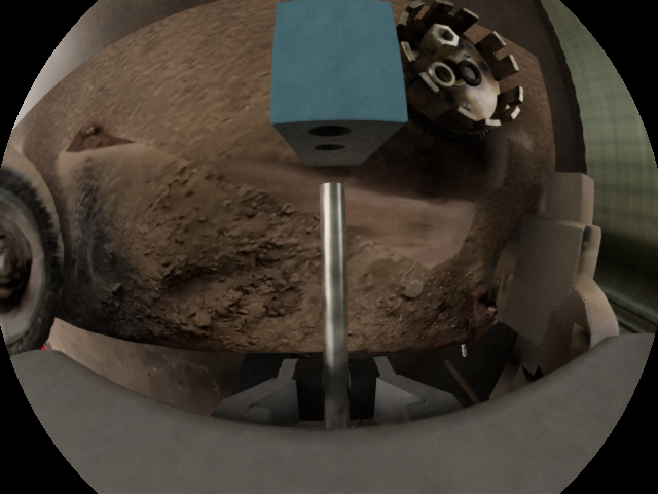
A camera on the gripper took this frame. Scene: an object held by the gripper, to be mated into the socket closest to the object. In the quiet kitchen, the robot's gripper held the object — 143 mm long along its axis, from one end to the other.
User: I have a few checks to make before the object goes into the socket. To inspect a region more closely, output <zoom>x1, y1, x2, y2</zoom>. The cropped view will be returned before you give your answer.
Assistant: <zoom>230, 100, 430, 300</zoom>
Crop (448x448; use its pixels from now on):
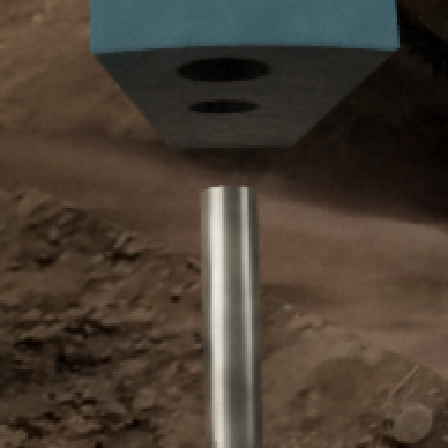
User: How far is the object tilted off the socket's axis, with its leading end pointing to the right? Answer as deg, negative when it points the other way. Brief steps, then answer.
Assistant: Leading end at (228,193)
30 mm back along its center line: (232,390)
If it were straight, that would be at (233,380)
The difference has a component of 0.8 px to the left
At about 6.37 px/mm, that's 0.8 / 6.37 = 0.1 mm
Its tail end leans asin(0.1 / 30) = 0° that way
Answer: 0
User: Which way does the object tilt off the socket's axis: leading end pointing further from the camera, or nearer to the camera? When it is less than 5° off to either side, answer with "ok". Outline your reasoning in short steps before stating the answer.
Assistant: If it were straight, the object would be seen about 88° from end-on
It's seen about 74° from end-on
Its tail end leans 88 - 74 = 14° nearer to the camera, so its leading end points further from the camera
Answer: Further
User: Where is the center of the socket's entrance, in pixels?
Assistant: (223,70)
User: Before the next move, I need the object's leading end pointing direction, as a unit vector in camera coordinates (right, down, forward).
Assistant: [-0.02, -1.00, 0.01]
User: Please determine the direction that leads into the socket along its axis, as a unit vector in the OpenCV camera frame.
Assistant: [-0.03, -0.97, -0.22]
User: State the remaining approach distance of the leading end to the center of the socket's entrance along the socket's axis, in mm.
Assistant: 19.8 mm
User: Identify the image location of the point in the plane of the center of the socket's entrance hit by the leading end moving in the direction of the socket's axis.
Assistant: (224,70)
